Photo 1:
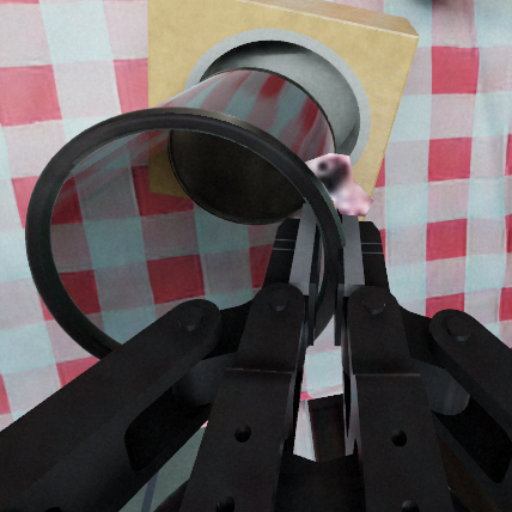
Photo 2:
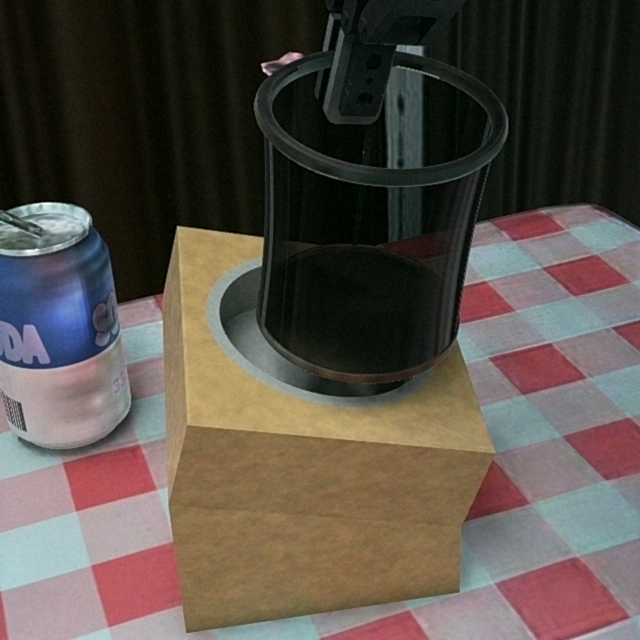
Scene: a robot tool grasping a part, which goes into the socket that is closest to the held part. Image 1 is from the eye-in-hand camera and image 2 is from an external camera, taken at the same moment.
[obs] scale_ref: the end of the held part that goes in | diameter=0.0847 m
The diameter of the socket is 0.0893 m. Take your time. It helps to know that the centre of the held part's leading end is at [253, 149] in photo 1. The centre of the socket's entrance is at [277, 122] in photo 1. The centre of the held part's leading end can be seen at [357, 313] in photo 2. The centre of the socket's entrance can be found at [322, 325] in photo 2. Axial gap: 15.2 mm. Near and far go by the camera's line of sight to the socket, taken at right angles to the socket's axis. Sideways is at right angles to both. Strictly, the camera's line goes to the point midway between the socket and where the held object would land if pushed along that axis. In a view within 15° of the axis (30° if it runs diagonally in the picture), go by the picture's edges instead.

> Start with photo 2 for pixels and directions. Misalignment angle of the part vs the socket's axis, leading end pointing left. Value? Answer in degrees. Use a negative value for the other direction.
-9
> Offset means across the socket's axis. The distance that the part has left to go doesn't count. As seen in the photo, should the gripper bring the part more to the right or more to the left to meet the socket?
It should bring it more to the left.
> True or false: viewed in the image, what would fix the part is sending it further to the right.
False
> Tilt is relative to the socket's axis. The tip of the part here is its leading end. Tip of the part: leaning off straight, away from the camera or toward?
Away
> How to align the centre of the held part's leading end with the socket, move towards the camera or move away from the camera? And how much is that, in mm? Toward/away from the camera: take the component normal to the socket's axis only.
Away, 5 mm
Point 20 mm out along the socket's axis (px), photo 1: [271, 140]
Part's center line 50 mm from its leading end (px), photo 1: [227, 192]
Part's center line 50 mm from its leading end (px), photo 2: [369, 213]
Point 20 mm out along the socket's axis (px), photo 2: [334, 288]
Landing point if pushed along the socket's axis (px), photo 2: [348, 341]
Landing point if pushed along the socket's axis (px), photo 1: [258, 135]
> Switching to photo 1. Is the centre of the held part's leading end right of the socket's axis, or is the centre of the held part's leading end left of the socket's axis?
Left
